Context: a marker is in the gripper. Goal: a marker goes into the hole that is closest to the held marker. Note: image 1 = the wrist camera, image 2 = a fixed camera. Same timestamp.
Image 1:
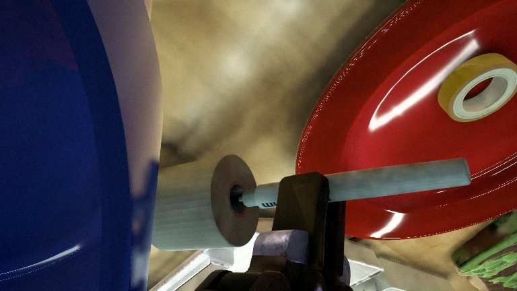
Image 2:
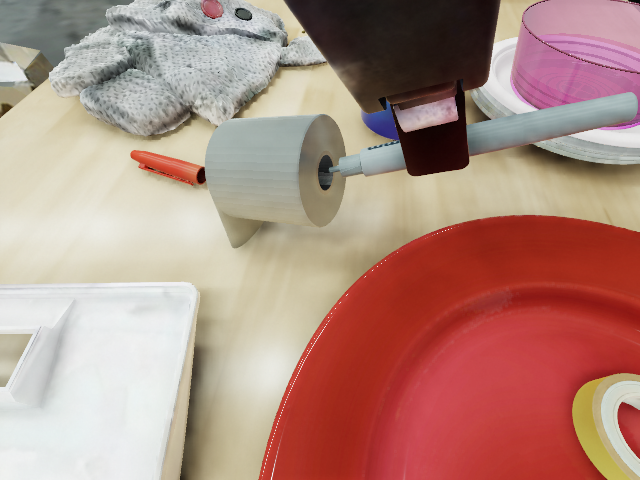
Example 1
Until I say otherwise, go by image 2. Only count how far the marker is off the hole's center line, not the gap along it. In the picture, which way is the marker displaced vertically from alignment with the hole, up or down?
Up

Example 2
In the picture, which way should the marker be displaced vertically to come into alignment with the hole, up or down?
Down

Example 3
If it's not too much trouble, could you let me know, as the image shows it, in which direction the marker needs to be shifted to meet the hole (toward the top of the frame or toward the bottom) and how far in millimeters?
Toward the bottom of the frame, 1.0 mm

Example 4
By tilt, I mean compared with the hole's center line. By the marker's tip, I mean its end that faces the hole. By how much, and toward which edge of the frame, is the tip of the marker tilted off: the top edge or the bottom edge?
13° toward the bottom edge

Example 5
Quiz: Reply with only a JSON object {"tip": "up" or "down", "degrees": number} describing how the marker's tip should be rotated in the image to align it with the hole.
{"tip": "up", "degrees": 13}

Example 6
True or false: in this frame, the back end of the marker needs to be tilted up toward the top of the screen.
False

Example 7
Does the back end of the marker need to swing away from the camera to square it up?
No

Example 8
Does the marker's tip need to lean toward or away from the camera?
It needs to lean away from the camera.
